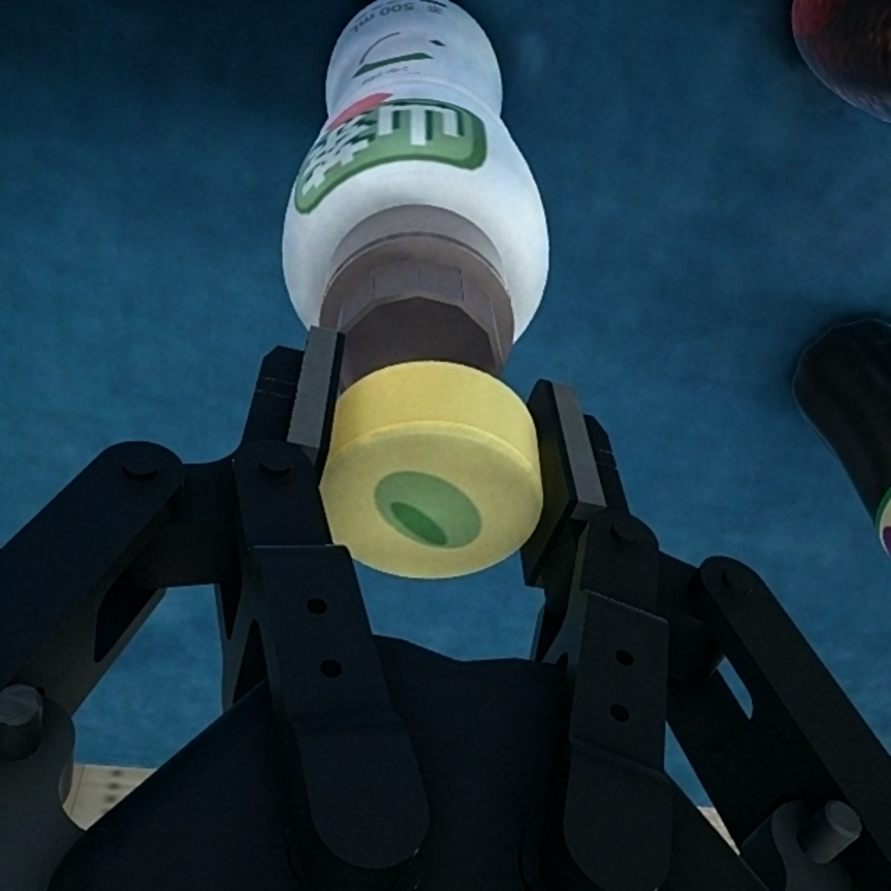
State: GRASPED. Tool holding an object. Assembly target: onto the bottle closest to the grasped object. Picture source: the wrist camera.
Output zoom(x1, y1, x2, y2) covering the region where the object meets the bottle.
zoom(180, 210, 560, 590)
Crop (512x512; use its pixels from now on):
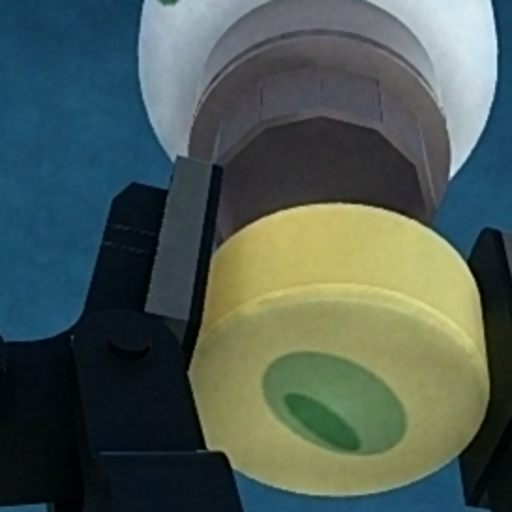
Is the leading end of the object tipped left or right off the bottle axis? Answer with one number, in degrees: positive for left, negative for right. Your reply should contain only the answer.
-2
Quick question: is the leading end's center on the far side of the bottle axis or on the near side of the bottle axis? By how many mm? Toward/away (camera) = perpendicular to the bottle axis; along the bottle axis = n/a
6.1 mm to the far side
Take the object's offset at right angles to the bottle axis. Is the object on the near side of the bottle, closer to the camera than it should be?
No
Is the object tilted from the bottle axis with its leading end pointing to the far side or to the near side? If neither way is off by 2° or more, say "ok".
Near side
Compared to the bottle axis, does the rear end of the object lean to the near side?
No
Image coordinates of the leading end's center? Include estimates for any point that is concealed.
(337, 310)
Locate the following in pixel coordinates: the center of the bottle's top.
(319, 212)
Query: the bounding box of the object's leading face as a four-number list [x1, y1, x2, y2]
[194, 198, 479, 405]
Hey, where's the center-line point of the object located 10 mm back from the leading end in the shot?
(336, 361)
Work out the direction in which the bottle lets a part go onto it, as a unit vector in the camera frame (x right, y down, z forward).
[-0.03, -0.59, 0.81]
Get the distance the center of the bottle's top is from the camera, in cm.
18.2 cm
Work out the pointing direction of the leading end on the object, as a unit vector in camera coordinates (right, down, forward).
[0.00, -0.69, 0.72]
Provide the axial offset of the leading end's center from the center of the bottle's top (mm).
16.7
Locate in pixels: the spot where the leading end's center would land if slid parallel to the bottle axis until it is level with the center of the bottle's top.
(335, 246)
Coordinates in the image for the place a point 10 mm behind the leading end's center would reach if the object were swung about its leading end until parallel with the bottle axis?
(338, 354)
